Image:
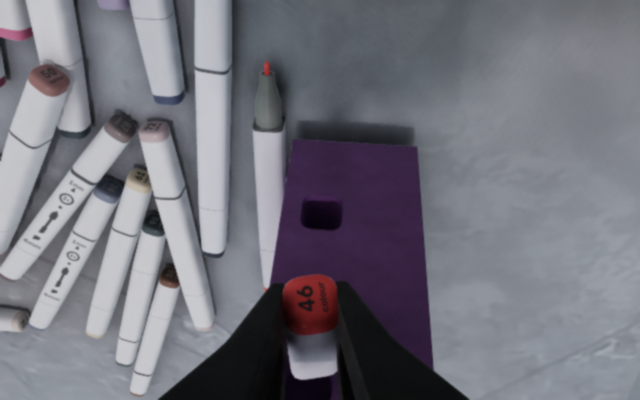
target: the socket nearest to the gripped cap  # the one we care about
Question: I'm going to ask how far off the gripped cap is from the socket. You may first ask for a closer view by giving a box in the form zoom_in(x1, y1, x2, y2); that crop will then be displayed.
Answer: zoom_in(220, 220, 400, 400)
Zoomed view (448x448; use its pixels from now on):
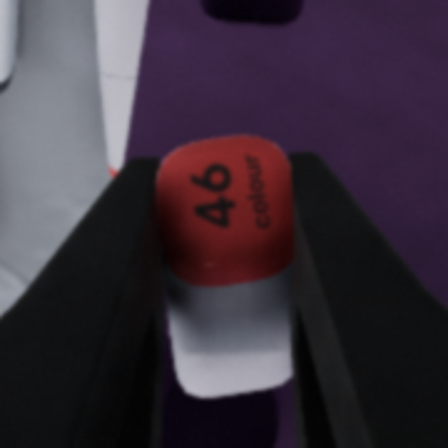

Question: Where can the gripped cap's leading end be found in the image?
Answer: [232, 331]

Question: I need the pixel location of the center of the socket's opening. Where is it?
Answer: [216, 390]

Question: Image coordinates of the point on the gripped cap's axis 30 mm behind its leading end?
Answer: [227, 227]

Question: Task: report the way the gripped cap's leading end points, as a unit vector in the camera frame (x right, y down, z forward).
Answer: [0.00, 0.60, 0.80]

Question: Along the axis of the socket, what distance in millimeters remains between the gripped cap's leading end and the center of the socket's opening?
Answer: 14.1 mm

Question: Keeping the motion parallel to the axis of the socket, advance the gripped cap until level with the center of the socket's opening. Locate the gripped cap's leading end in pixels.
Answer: [232, 369]

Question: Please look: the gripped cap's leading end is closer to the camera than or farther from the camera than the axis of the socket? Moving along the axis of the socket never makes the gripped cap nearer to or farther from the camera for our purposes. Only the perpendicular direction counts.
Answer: Farther

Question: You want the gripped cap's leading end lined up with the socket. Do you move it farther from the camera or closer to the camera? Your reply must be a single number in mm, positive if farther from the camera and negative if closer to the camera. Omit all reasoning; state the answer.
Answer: -2.5

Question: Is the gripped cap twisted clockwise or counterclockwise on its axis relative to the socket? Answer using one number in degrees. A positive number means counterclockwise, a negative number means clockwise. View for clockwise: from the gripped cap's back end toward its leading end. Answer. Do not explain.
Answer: 13.1

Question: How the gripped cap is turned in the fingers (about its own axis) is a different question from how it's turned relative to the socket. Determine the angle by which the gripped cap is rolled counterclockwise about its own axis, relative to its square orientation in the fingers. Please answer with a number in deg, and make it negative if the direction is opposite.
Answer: 7.2

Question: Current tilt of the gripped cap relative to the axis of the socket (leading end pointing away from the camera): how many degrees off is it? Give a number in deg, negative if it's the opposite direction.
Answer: 0.6
